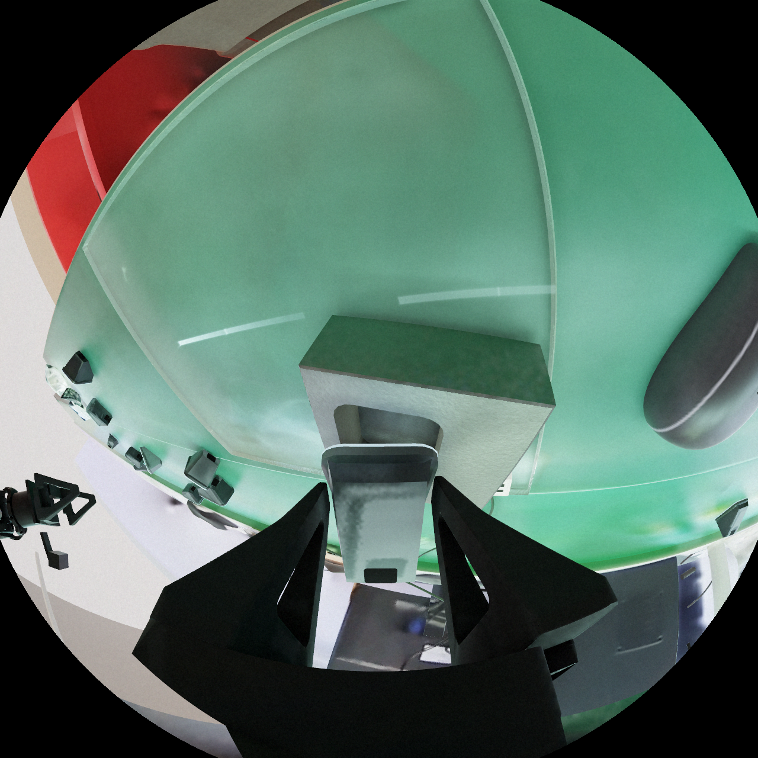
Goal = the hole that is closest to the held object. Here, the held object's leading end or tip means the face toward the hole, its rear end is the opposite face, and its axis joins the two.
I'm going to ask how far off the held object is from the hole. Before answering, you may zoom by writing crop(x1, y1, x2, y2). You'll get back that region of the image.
crop(280, 350, 540, 610)
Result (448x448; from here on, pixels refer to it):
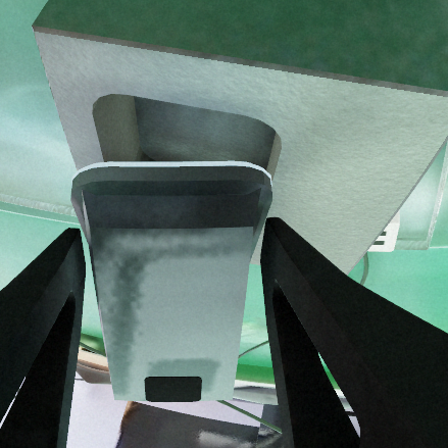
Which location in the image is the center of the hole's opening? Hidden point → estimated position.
[184, 186]
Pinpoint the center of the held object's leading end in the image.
[172, 228]
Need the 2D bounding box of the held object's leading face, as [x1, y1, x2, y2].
[64, 155, 277, 270]
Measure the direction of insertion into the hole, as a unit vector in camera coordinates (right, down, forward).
[0.24, -0.68, 0.69]
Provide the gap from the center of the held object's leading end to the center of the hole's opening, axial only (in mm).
11
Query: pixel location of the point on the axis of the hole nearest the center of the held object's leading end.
[174, 223]
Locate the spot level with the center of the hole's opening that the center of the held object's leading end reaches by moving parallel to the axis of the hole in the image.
[182, 192]
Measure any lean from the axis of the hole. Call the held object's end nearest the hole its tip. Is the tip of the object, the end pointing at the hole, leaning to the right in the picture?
No
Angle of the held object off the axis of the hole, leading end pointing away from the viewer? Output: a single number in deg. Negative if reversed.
1.6
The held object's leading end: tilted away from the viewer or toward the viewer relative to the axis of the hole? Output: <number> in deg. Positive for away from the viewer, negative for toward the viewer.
1.6
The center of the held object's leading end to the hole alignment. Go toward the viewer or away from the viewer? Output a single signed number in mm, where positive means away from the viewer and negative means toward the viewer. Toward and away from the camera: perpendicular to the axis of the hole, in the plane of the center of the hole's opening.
-3
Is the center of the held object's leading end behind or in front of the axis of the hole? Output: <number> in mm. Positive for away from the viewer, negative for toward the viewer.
3
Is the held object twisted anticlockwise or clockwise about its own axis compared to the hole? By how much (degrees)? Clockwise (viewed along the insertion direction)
0.9° clockwise
